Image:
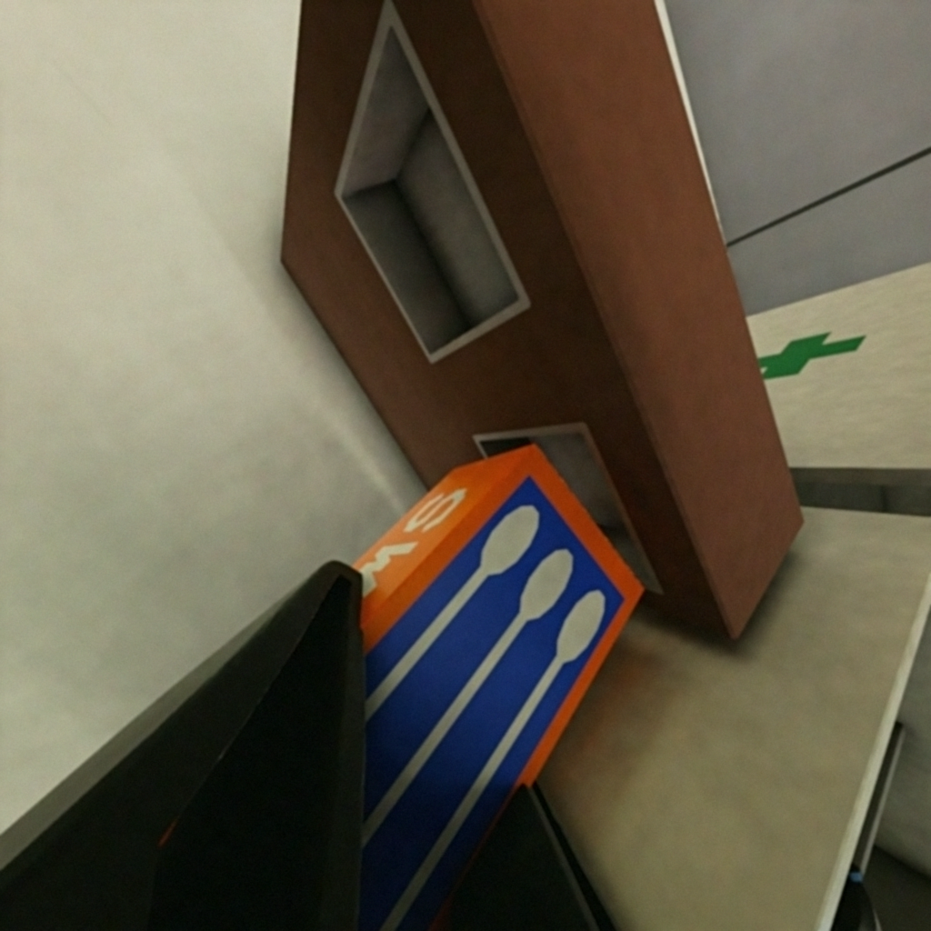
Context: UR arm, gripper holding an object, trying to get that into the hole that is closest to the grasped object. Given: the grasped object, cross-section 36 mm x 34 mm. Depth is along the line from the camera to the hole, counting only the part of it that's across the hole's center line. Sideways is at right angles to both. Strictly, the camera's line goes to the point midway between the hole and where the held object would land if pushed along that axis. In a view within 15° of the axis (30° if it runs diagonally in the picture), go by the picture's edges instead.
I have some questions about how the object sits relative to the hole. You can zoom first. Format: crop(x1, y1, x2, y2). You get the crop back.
crop(290, 290, 850, 850)
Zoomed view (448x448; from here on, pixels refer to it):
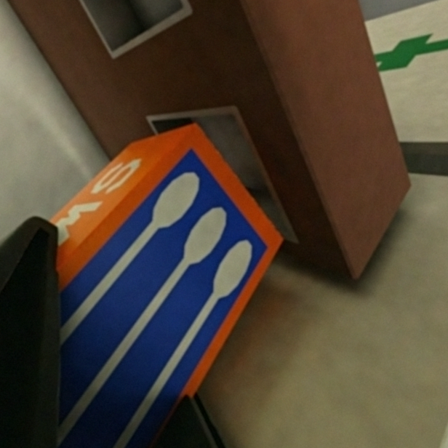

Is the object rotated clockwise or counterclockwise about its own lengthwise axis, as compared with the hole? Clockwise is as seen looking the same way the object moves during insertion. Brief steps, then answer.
Across its leading end, its midline runs from (157, 134) to (233, 229)
Matched to the hole, that would run from (163, 133) to (226, 228)
So it's rolled about 9° counterclockwise
So: counterclockwise

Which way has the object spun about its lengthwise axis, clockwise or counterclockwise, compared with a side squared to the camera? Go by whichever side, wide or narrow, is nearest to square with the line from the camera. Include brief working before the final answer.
Across its leading end, its midline runs from (157, 134) to (233, 229)
Square to the camera, that would run from (148, 143) to (251, 228)
So it's rolled about 27° clockwise
So: clockwise

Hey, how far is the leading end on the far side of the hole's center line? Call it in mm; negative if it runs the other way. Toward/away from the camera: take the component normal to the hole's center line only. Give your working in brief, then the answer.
Leading end at (197, 184), hole at (212, 171)
Gap along the axis ≈ 8.0 mm
Pushed straight in, it lands at (215, 166)
Its miss has a component of 5.5 px toward the camera
Scale that way ≈ 1.73 px/mm
Offset = 5.5 / 1.73 = 3.2 mm
So: -3.2

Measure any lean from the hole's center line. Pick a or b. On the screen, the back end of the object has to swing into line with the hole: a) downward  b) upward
b

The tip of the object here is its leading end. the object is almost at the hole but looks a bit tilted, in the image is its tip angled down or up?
its tip is angled up.

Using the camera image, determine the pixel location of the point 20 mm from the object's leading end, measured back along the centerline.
(151, 239)

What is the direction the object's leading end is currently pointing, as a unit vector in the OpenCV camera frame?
[0.65, -0.63, 0.42]

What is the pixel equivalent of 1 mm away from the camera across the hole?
1.7

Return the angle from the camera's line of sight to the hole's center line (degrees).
60

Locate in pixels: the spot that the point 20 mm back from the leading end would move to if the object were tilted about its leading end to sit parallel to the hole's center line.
(145, 233)

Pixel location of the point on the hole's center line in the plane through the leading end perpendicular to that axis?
(194, 188)

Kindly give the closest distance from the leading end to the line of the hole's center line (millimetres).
3.2

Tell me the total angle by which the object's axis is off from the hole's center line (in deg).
6
